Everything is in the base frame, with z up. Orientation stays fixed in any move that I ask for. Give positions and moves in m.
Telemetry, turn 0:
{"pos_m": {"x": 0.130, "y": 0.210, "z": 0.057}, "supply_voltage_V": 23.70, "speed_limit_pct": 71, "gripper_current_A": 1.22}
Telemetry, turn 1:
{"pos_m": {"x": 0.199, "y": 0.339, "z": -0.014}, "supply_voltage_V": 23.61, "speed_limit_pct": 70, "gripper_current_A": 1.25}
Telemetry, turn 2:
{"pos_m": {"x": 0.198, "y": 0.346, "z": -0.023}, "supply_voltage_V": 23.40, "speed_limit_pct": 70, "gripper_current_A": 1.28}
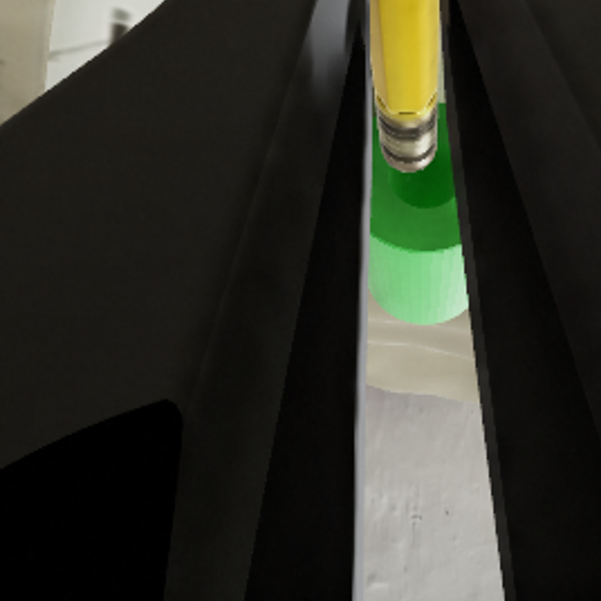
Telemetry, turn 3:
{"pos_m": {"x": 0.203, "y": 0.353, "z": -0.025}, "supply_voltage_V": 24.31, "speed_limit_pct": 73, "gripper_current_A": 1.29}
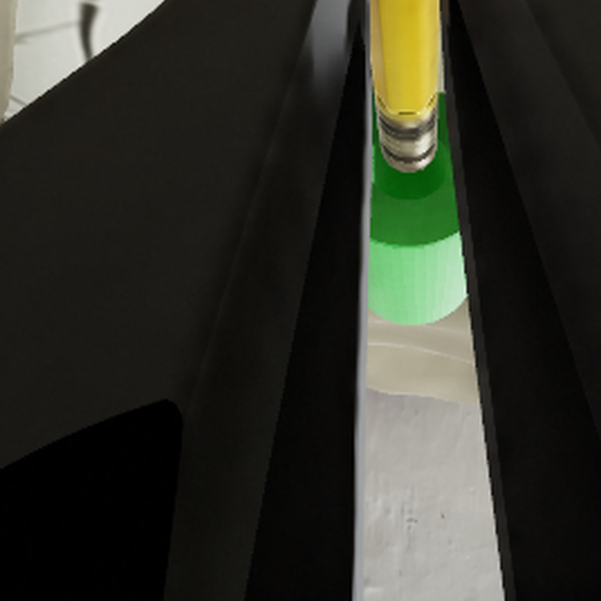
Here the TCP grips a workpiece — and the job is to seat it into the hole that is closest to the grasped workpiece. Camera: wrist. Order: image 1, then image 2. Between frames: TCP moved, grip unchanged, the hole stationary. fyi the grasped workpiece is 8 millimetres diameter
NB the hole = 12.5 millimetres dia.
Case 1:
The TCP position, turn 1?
{"x": 0.199, "y": 0.339, "z": -0.014}
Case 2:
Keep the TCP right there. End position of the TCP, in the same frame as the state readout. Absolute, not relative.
{"x": 0.203, "y": 0.353, "z": -0.025}
